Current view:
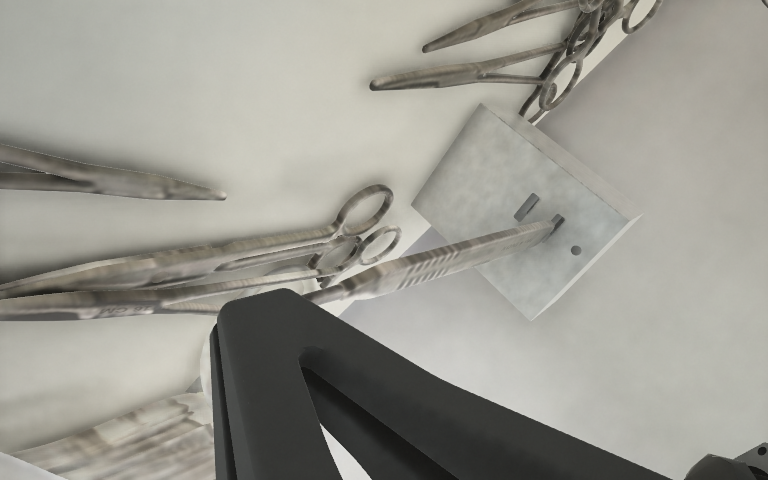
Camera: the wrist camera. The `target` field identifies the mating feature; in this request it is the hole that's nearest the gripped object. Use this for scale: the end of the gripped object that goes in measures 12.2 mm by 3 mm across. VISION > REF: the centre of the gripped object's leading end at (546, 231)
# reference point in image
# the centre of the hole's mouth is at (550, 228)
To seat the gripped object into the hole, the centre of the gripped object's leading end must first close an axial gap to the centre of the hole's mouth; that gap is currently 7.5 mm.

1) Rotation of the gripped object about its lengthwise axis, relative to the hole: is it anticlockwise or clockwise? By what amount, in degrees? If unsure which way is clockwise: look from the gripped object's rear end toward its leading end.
0 deg
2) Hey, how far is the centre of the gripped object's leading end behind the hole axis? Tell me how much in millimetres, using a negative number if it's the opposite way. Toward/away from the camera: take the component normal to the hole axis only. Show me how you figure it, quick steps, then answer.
Leading end at (546, 231), hole at (550, 228)
Gap along the axis ≈ 7.5 mm
Pushed straight in, it lands at (552, 229)
Its miss has a component of 1.3 px toward the viewer
Scale that way ≈ 2.52 px/mm
Offset = 1.3 / 2.52 = 0.5 mm
Answer: -0.5
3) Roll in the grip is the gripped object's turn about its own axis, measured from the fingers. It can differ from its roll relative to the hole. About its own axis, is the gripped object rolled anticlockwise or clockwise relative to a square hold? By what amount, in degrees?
Anticlockwise, 1 deg
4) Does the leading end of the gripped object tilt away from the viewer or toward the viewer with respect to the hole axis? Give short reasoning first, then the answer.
Leading end at (546, 231)
50 mm back along its center line: (481, 250)
If it were straight, that would be at (496, 250)
The difference has a component of 14.0 px away from the viewer
At about 3.04 px/mm, that's 14.0 / 3.04 = 4.6 mm
Its rear end leans asin(4.6 / 50) = 5° that way, so its leading end points toward the viewer
Answer: Toward
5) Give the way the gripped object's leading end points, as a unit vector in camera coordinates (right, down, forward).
[0.66, -0.13, 0.74]
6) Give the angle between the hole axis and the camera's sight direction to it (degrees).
18 deg
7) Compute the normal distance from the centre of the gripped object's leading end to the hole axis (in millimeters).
0.8 mm
